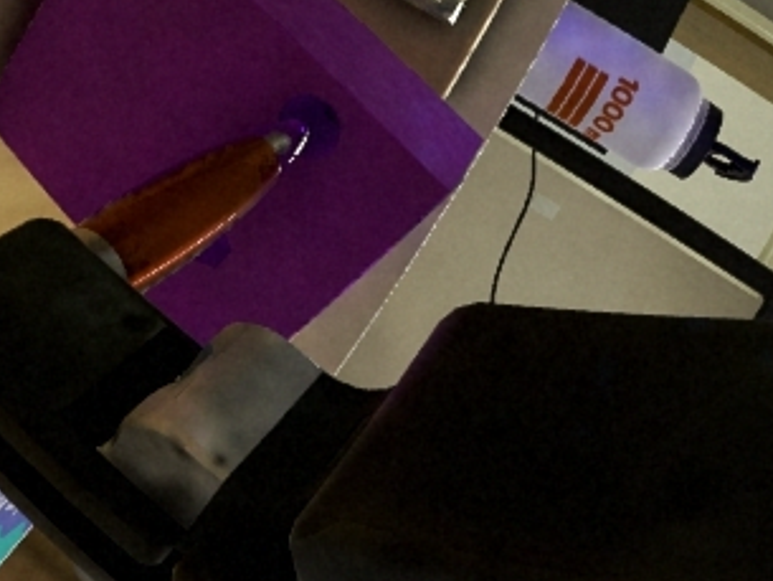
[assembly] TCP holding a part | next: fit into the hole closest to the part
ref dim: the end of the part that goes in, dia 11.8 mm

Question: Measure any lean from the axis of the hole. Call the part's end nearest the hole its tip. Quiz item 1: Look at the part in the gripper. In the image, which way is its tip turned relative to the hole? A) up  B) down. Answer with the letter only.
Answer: A

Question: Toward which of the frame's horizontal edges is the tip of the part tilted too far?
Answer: Toward the top edge

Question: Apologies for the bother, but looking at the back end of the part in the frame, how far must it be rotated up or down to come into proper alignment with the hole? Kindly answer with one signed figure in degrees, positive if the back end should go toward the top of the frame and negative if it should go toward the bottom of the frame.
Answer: +6.7°

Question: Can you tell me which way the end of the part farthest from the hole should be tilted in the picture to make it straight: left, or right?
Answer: Right

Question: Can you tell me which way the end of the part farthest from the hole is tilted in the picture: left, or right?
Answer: Left
